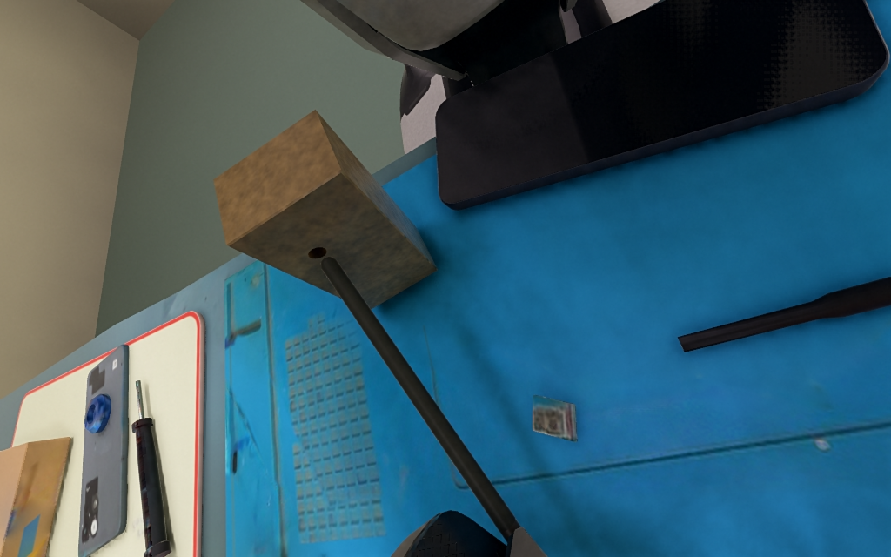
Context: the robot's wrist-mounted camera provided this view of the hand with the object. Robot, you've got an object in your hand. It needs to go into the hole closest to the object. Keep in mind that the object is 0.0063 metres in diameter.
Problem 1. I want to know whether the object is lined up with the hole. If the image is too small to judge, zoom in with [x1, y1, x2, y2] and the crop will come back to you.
[260, 220, 380, 340]
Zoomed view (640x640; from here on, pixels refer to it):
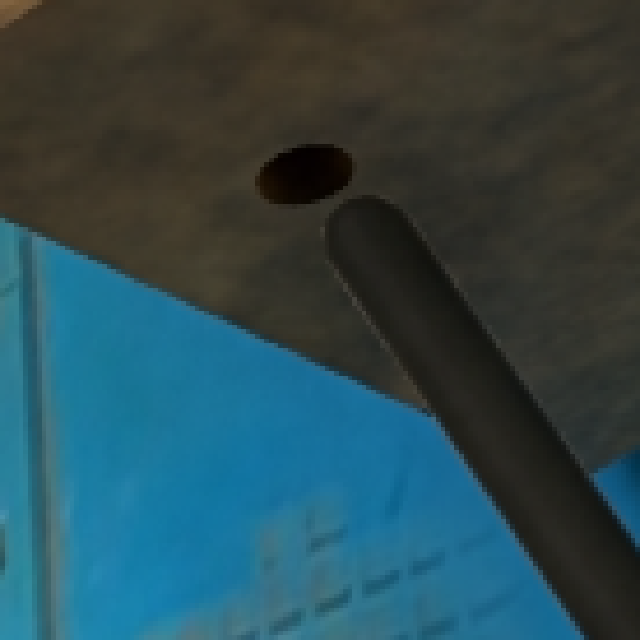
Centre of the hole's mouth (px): [305, 175]
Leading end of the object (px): [346, 205]
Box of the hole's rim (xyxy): [255, 144, 355, 205]
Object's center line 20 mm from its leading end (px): [500, 430]
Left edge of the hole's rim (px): [256, 189]
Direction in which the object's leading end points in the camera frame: [-0.60, -0.78, 0.21]
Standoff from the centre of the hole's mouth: 8.7 mm
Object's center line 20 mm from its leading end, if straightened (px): [428, 443]
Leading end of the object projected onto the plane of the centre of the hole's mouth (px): [313, 110]
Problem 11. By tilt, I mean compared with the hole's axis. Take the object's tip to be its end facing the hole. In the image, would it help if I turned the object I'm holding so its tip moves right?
Yes
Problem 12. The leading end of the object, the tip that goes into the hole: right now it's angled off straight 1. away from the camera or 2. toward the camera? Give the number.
2
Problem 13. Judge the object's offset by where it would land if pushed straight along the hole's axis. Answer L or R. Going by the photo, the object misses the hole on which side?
R
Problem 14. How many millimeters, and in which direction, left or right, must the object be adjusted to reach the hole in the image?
2.0 mm, left
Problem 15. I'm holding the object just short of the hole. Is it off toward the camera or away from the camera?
It's off toward the camera.
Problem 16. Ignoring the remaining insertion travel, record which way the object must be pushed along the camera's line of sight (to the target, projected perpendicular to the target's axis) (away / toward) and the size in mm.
Away, 7.2 mm
